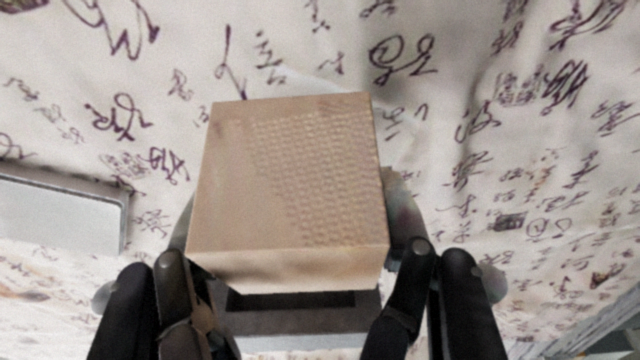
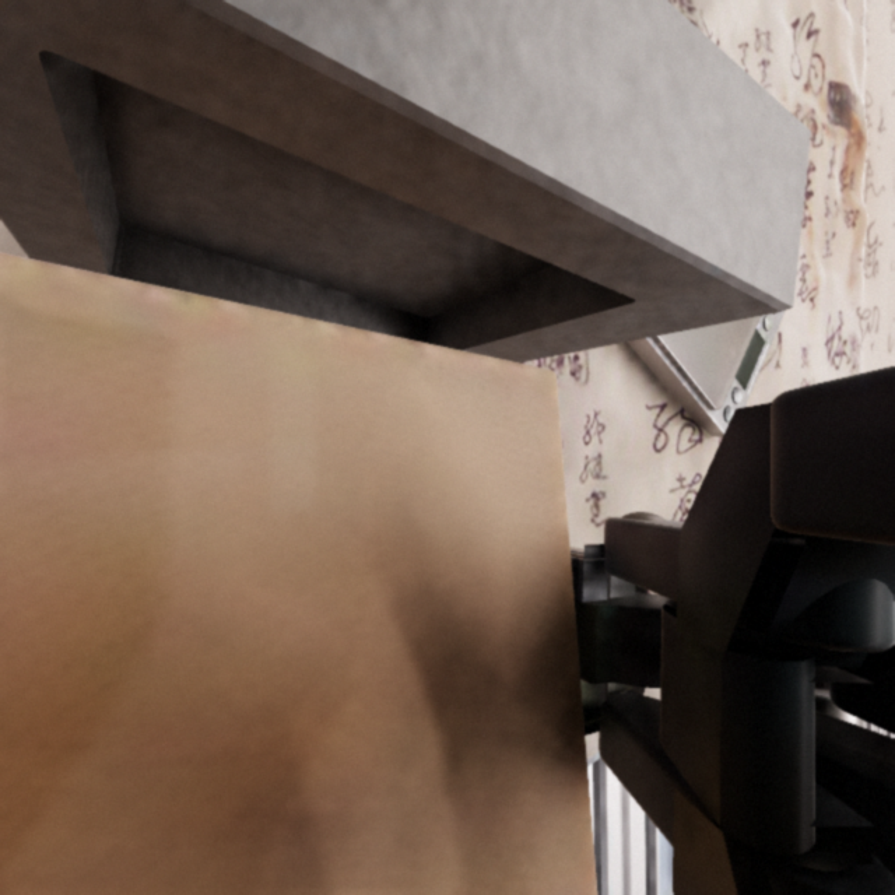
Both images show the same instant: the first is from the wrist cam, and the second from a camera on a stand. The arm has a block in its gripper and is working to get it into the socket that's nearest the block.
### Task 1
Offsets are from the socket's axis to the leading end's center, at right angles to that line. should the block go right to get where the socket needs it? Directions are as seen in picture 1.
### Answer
no

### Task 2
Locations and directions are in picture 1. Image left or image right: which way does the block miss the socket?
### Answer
Image right

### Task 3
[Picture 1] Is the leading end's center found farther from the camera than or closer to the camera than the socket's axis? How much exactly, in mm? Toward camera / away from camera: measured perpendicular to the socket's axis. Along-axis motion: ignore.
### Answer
0.4 mm farther

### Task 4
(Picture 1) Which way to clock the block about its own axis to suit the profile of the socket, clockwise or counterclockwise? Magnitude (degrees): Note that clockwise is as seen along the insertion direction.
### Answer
1.1° counterclockwise

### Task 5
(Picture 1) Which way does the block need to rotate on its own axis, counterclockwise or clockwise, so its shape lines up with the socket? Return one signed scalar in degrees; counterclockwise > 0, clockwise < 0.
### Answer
+1.1

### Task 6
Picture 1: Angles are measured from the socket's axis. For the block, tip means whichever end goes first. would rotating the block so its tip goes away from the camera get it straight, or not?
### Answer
no

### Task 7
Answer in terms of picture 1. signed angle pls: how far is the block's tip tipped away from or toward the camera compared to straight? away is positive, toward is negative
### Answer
+11.8°
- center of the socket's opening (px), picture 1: (292, 250)
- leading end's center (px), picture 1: (307, 228)
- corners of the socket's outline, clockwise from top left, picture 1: (241, 206), (346, 202), (357, 306), (224, 312)
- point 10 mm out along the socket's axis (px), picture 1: (291, 240)
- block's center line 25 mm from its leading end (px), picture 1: (300, 206)
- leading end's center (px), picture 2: (258, 400)
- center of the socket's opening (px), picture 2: (335, 290)
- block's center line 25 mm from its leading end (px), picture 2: (250, 581)
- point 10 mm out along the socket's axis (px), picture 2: (326, 355)
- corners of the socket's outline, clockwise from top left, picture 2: (35, 44), (639, 301), (422, 360), (110, 281)
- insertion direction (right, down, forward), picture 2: [0.13, -0.99, 0.05]
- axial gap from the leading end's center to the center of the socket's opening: 18.4 mm
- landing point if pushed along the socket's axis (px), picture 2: (277, 275)
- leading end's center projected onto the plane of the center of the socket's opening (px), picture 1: (308, 247)
